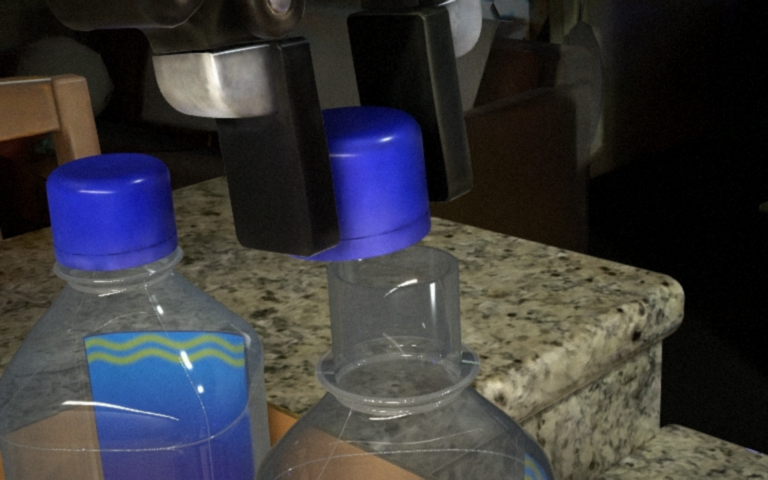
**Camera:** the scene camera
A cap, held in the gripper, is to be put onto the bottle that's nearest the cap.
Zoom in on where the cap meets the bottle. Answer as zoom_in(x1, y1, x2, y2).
zoom_in(160, 50, 510, 400)
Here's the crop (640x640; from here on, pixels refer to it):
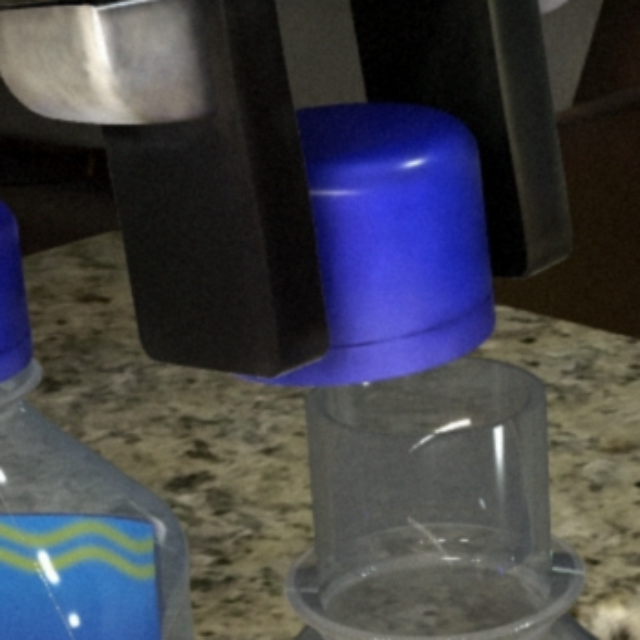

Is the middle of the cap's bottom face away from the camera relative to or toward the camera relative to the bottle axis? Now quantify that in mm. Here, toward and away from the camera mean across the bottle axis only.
4 mm away

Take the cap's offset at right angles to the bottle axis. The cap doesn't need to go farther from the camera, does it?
No, it doesn't.

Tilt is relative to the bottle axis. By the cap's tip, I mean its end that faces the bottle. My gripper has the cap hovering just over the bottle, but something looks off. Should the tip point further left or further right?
Further left.

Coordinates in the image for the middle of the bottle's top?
(425, 395)

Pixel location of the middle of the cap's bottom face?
(351, 336)

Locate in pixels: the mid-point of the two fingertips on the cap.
(372, 311)

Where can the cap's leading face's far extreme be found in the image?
(351, 292)

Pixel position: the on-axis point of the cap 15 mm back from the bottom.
(336, 199)

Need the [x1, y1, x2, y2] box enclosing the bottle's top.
[305, 354, 546, 439]

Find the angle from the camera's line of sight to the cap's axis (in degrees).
71

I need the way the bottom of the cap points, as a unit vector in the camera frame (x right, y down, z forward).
[0.09, 0.94, 0.33]

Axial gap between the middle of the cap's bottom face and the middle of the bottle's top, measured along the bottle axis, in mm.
6 mm

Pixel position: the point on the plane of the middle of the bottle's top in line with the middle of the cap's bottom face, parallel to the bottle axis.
(354, 386)

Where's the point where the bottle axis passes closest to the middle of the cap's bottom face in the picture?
(423, 344)

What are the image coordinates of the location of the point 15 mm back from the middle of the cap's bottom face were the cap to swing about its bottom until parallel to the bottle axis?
(343, 198)
